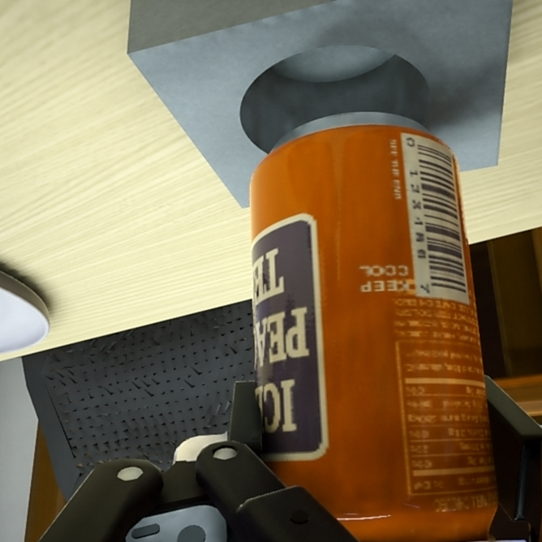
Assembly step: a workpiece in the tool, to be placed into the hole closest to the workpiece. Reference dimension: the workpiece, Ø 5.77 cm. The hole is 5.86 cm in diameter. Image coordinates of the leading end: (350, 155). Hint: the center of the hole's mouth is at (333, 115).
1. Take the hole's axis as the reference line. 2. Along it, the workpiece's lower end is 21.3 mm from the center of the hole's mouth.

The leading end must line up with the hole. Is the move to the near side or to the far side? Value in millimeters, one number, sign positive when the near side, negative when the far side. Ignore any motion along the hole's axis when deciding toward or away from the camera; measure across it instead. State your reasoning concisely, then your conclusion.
Leading end at (350, 155), hole at (333, 115)
Gap along the axis ≈ 21.3 mm
Pushed straight in, it lands at (346, 93)
Its miss has a component of 20.3 px to the near side
Scale that way ≈ 2.11 px/mm
Offset = 20.3 / 2.11 = 9.6 mm
Answer: -9.6
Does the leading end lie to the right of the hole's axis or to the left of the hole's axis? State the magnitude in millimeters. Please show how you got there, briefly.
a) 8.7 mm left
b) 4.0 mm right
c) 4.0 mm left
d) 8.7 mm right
Leading end at (350, 155), hole at (333, 115)
Gap along the axis ≈ 21.3 mm
Pushed straight in, it lands at (346, 93)
Its miss has a component of 13.4 px right
Scale that way ≈ 3.33 px/mm
Offset = 13.4 / 3.33 = 4.0 mm
Answer: b
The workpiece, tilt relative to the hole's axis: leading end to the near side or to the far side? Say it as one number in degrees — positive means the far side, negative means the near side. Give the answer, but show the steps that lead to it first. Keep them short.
Leading end at (350, 155)
50 mm back along its center line: (362, 328)
If it were straight, that would be at (361, 323)
The difference has a component of 5.2 px to the far side
At about 1.12 px/mm, that's 5.2 / 1.12 = 4.6 mm
Its back end leans asin(4.6 / 50) = 5° that way, so its leading end points to the near side
Answer: -5
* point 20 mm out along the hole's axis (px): (337, 171)
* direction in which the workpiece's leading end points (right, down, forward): [-0.04, -0.97, 0.23]
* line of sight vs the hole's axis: 54°
